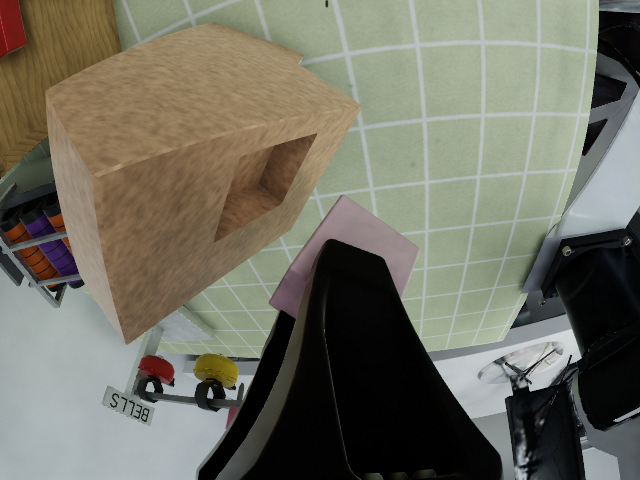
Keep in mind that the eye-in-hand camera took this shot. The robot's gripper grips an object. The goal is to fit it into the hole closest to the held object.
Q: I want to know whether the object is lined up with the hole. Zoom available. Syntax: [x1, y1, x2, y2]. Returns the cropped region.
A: [90, 60, 390, 360]
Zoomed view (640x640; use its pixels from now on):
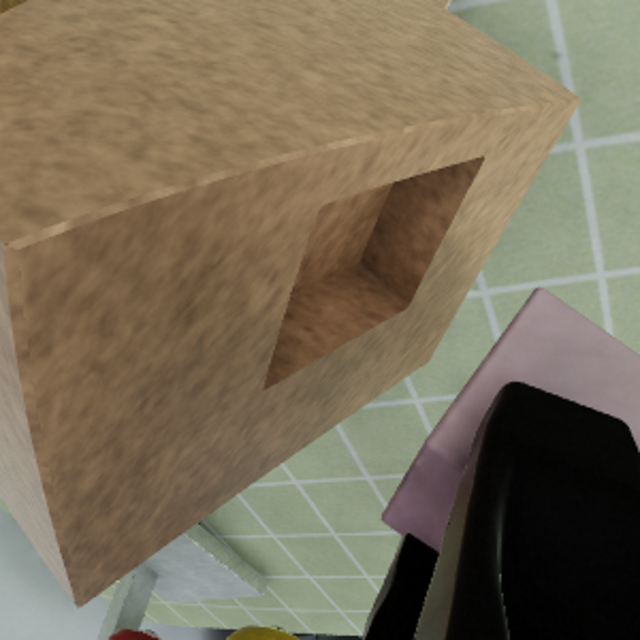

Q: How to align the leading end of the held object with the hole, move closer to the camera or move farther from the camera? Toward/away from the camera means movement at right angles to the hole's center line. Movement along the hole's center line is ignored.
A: closer

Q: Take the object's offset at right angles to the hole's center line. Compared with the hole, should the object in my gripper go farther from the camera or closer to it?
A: It should go closer to the camera.

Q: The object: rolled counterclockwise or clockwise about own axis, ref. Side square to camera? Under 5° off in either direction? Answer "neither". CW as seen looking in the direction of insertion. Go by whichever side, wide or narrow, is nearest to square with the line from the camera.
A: clockwise

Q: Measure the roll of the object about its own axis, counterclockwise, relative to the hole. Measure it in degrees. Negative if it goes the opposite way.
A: 13

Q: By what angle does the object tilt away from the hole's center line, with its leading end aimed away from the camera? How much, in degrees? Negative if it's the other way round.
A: -8

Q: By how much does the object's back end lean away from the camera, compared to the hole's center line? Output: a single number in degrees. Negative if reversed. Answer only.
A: 8

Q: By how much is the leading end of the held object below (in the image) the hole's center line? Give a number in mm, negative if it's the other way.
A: 8

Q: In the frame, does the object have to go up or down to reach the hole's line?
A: It has to go up in the frame.

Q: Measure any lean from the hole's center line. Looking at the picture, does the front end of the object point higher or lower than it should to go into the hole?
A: lower

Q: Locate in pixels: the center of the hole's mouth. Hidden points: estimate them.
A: [374, 269]

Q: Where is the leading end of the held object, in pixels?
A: [454, 406]

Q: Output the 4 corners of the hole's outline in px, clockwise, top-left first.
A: [319, 205], [486, 155], [408, 308], [262, 391]

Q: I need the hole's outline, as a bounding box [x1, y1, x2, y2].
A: [262, 155, 486, 391]

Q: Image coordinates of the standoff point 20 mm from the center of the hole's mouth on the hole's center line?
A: [462, 347]

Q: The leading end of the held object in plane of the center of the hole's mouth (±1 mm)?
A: no

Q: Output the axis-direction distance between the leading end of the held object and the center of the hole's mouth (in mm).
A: 25 mm

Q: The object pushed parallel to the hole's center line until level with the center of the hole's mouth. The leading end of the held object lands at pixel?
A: [351, 311]

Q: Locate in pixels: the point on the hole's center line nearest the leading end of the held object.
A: [483, 366]
